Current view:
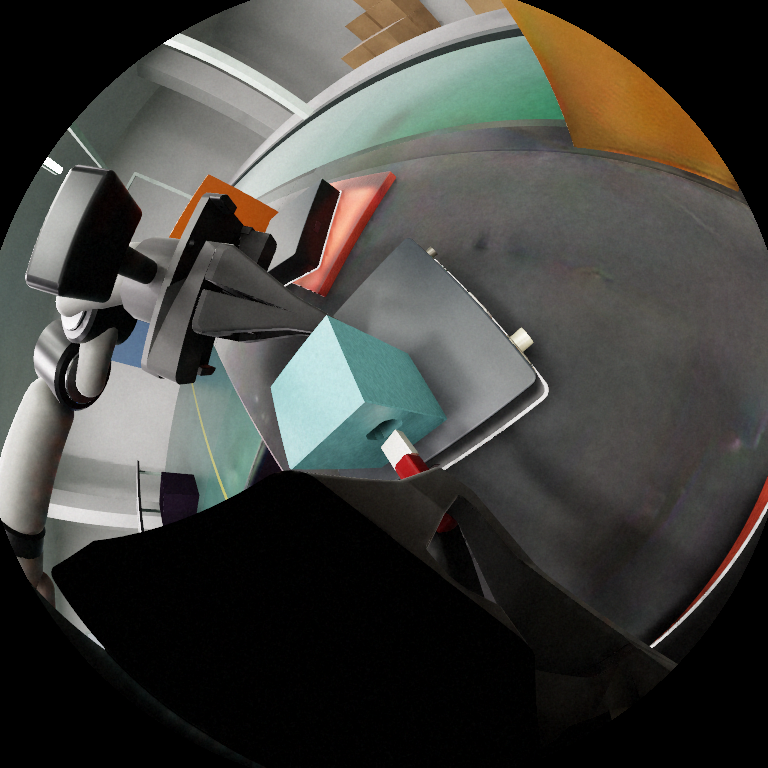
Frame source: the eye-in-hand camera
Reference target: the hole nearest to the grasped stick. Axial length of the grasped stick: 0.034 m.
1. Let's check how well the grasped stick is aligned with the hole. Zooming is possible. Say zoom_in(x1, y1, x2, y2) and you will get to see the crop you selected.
zoom_in(320, 370, 440, 490)
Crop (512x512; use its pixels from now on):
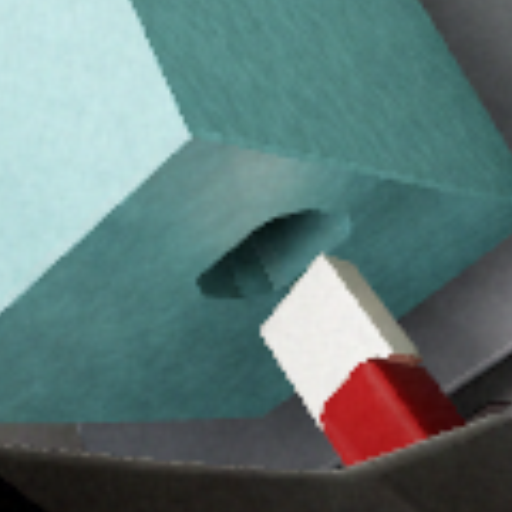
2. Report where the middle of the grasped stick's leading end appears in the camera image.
(305, 296)
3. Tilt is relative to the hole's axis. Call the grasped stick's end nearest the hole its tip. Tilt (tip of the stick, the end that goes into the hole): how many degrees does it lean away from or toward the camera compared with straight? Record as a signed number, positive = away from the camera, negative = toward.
16°
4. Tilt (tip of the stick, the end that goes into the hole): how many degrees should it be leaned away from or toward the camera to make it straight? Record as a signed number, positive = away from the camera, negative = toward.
-16°
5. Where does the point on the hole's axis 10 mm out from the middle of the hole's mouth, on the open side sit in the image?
(328, 370)
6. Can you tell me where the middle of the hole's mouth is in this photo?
(274, 256)
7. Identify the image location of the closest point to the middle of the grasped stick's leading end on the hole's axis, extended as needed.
(296, 303)
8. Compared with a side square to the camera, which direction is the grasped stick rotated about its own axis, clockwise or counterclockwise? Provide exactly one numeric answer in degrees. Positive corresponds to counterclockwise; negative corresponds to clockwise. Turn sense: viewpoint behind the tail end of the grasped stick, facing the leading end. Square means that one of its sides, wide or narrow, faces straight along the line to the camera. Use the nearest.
28
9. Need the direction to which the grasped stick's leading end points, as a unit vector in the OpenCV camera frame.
[-0.43, -0.53, 0.73]
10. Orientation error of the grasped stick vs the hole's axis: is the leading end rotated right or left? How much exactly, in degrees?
Left, 7°
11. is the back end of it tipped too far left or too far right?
right
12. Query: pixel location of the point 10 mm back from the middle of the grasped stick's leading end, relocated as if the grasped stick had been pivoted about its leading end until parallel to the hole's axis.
(361, 413)
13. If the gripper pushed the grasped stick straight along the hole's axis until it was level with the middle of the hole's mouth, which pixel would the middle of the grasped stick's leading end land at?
(283, 249)
